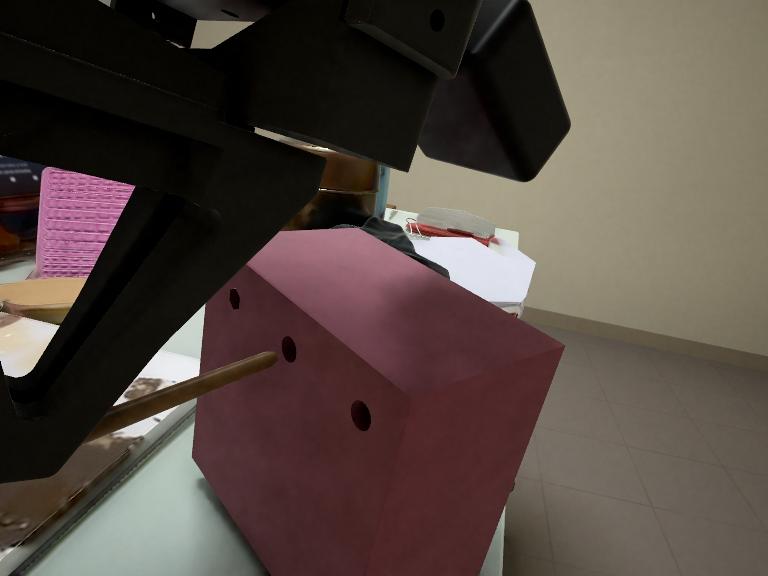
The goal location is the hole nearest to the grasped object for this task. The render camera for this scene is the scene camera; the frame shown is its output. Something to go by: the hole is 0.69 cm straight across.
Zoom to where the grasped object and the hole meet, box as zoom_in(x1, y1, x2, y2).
zoom_in(140, 280, 340, 480)
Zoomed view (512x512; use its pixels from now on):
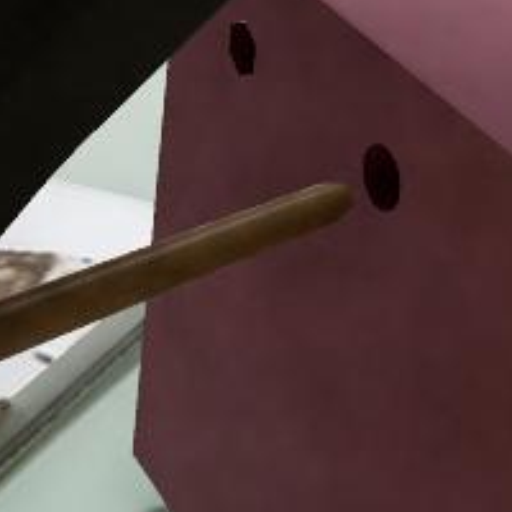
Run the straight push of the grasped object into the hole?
Not yet. Swing the grasped object's rear end 8° up in the image and 6° closer to the camera, pivoting on its leading end. Shift the grasped object 1.0 mm up in the image and 1.4 mm farther from the camera. Then guide it straight in.
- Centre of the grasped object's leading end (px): [345, 196]
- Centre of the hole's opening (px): [381, 177]
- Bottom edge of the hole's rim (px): [388, 212]
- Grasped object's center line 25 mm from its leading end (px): [90, 294]
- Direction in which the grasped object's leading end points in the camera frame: [0.76, -0.27, 0.59]
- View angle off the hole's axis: 59°
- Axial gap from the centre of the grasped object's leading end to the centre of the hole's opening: 5.1 mm
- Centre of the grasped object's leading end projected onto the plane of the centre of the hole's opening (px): [390, 186]
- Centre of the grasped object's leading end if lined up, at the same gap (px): [336, 187]
